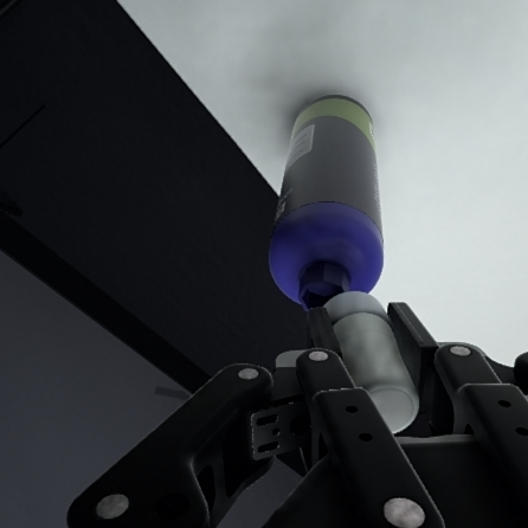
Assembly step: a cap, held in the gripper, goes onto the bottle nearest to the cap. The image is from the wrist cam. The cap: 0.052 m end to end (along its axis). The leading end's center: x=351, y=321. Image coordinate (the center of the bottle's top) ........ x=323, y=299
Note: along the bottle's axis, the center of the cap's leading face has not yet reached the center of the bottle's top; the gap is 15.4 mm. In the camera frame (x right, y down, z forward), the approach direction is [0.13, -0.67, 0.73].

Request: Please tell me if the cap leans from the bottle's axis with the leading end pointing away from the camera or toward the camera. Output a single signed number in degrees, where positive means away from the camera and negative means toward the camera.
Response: +18
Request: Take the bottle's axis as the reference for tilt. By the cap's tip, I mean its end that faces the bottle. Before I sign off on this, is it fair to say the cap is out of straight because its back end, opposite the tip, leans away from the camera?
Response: No
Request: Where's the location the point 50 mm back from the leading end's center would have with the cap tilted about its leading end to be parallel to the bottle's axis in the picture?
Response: x=351, y=445
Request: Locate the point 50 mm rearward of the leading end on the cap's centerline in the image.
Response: x=384, y=407
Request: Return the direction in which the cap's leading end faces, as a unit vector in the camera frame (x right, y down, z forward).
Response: [-0.02, -0.41, 0.91]
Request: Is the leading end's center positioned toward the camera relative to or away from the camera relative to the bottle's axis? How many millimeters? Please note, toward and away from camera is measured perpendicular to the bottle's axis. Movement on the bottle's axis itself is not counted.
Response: toward, 3 mm
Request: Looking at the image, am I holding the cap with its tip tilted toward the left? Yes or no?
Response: Yes
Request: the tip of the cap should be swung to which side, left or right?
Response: right
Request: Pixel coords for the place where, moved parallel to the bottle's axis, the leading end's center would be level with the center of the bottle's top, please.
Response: x=351, y=293
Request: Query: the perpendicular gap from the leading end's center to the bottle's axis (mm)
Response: 11 mm
